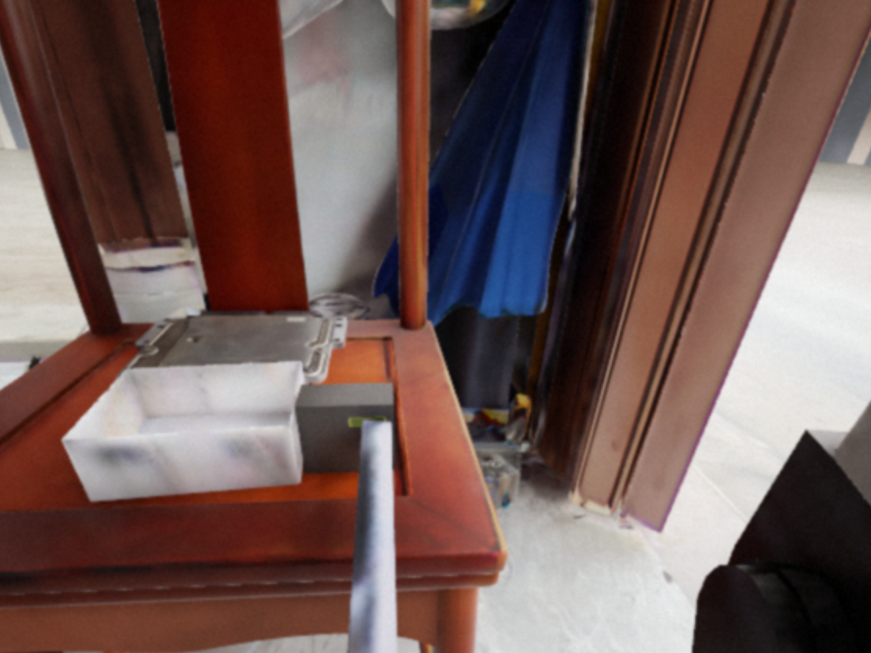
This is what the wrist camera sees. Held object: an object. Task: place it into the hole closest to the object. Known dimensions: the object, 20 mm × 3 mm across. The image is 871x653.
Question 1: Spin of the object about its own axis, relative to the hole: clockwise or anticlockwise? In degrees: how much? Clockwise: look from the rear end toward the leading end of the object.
6° clockwise
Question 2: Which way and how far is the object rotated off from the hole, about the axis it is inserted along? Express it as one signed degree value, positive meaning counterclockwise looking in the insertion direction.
-6°
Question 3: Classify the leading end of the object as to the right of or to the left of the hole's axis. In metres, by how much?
0.0063 m right
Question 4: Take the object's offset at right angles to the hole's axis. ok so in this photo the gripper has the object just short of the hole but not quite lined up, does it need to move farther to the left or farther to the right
farther to the left
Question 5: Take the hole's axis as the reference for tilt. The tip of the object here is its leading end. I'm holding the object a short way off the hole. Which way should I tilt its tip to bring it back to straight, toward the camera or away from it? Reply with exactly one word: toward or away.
away
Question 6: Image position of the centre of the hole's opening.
(367, 422)
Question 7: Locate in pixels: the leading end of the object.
(376, 422)
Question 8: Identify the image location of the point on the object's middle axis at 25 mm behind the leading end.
(376, 444)
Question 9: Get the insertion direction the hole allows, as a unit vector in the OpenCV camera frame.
[-0.06, -0.56, 0.83]
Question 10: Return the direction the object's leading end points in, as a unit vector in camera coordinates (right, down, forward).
[-0.06, -0.59, 0.81]
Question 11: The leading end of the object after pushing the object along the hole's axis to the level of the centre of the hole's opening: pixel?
(376, 418)
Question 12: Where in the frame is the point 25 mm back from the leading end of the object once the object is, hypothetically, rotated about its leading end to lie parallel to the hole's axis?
(376, 443)
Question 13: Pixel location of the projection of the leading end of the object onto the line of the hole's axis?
(367, 426)
